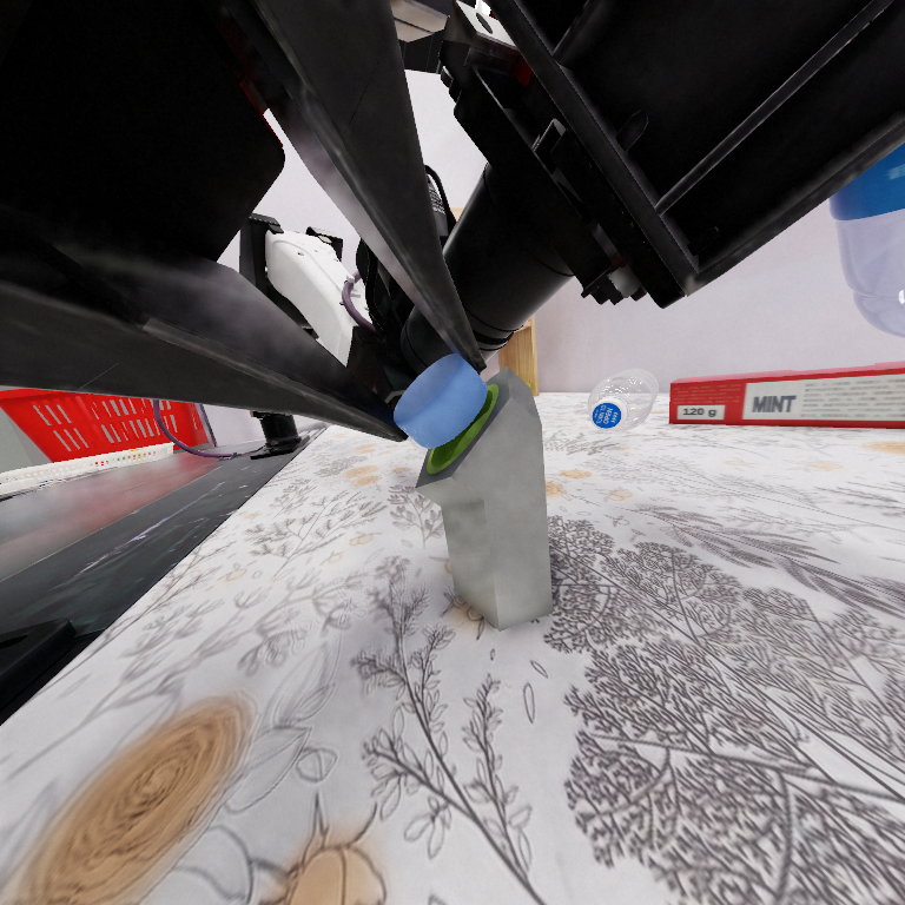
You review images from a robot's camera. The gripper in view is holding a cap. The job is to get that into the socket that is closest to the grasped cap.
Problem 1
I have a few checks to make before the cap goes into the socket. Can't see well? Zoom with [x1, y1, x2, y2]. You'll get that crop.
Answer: [360, 330, 540, 510]
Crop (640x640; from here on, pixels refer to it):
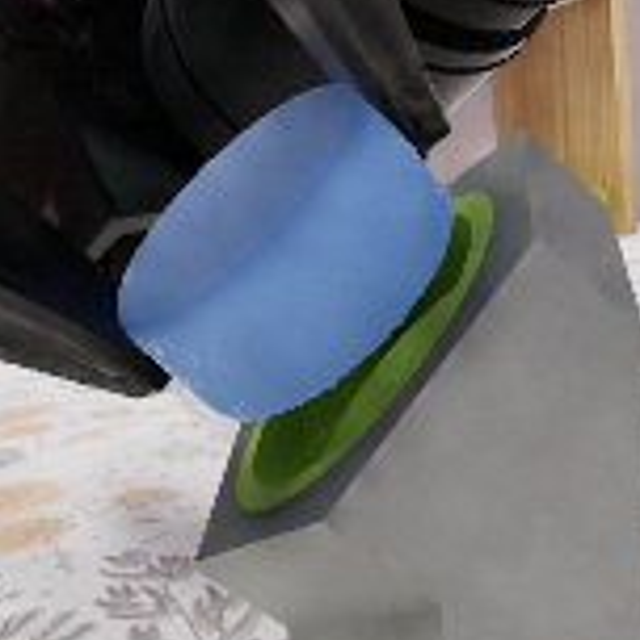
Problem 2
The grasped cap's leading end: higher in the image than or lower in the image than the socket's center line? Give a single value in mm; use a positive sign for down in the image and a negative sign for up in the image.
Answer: -2.2
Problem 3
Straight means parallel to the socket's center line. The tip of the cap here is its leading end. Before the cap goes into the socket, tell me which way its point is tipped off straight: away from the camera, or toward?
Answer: Away
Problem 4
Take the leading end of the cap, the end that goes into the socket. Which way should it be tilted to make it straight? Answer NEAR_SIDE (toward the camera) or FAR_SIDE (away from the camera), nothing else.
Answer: NEAR_SIDE
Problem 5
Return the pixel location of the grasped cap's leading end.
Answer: (322, 296)
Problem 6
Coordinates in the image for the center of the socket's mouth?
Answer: (355, 348)
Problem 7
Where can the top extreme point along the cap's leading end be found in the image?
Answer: (434, 180)
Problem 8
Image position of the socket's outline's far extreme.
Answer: (326, 324)
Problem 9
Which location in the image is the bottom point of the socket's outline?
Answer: (253, 477)
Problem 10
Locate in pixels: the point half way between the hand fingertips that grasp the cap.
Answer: (310, 292)
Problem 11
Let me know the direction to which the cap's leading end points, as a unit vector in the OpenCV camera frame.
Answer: [0.63, 0.58, 0.51]
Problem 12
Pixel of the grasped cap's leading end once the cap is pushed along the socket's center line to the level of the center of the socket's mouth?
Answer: (370, 333)
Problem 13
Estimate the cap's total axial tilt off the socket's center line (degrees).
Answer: 15.1
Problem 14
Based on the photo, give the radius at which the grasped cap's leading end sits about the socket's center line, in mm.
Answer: 2.4
